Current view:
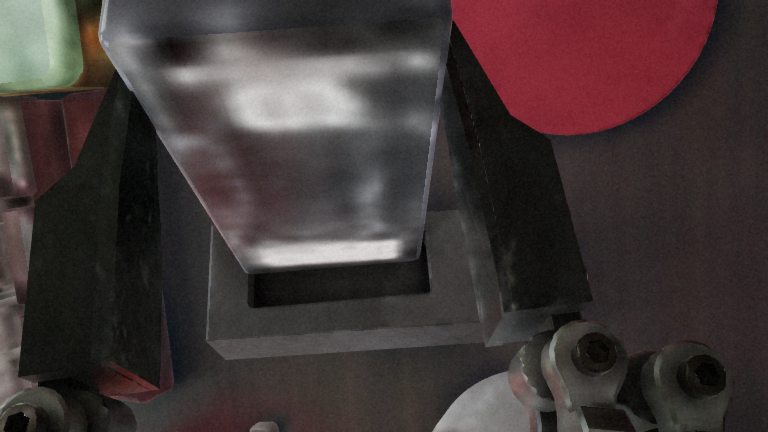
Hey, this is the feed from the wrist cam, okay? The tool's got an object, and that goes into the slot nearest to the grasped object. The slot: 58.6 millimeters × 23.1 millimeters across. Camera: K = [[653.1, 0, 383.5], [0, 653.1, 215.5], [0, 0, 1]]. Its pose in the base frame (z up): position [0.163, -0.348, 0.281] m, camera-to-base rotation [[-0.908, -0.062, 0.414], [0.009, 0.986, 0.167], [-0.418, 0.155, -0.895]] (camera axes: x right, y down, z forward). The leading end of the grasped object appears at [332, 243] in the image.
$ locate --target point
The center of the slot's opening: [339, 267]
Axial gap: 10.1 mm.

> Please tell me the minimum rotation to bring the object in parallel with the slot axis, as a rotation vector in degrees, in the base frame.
[1, 0, 1]

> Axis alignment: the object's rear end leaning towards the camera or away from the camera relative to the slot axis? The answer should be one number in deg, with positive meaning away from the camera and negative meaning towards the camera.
-1.3

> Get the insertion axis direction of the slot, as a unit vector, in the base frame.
[0.34, 0.56, -0.75]

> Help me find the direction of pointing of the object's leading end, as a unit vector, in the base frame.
[0.35, 0.54, -0.76]

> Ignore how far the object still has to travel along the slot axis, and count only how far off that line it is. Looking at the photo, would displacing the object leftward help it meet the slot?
No

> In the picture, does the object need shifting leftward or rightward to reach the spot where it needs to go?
It needs shifting rightward.

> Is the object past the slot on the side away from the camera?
Yes

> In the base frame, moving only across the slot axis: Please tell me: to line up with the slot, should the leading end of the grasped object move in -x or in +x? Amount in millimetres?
2.5 mm -x
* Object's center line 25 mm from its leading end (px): [325, 210]
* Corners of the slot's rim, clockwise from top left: [248, 240], [427, 229], [433, 296], [247, 308]
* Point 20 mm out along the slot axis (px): [334, 244]
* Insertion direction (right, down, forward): [0.01, 0.42, 0.91]
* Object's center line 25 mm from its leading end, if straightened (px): [324, 209]
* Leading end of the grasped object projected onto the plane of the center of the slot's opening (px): [334, 255]
